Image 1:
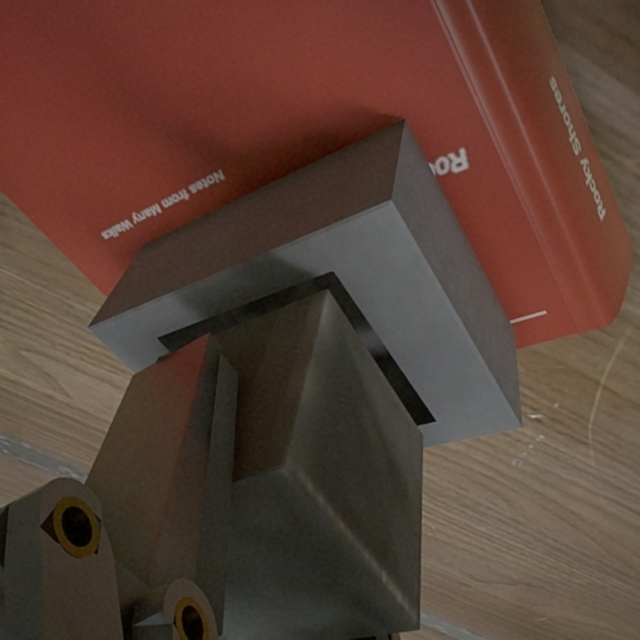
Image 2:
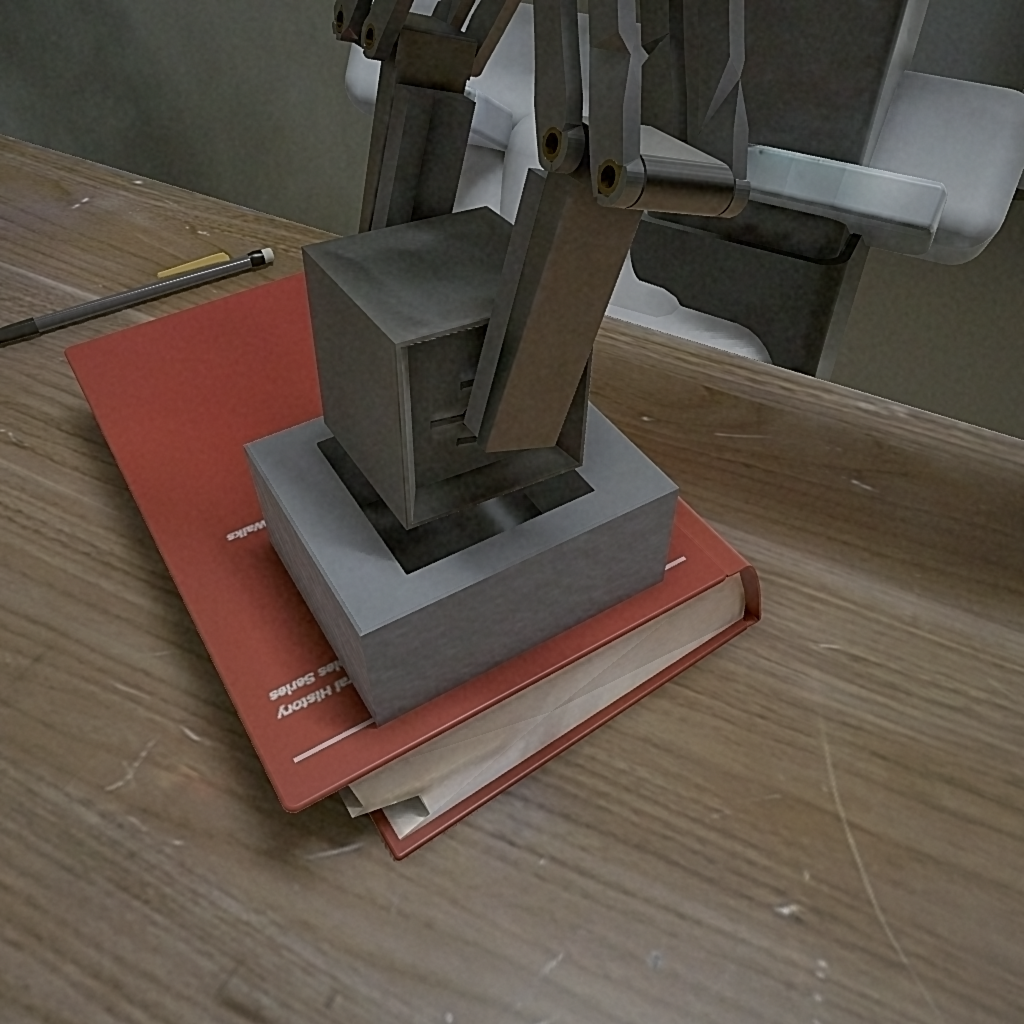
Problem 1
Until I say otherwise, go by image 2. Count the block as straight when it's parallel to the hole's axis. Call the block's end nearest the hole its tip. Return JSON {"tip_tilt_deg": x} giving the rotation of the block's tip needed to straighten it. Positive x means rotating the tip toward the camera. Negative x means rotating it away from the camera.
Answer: {"tip_tilt_deg": -5}
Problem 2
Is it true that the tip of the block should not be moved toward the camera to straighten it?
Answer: Yes
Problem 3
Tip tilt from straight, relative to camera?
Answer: 5° toward the camera.
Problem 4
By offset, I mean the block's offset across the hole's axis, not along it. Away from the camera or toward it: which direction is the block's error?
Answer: Away from the camera.
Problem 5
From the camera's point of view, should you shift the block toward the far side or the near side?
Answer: The near side
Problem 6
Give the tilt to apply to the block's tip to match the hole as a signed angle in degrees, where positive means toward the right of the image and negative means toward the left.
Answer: +2°
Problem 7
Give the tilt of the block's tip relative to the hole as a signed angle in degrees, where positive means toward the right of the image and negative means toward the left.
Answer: -2°
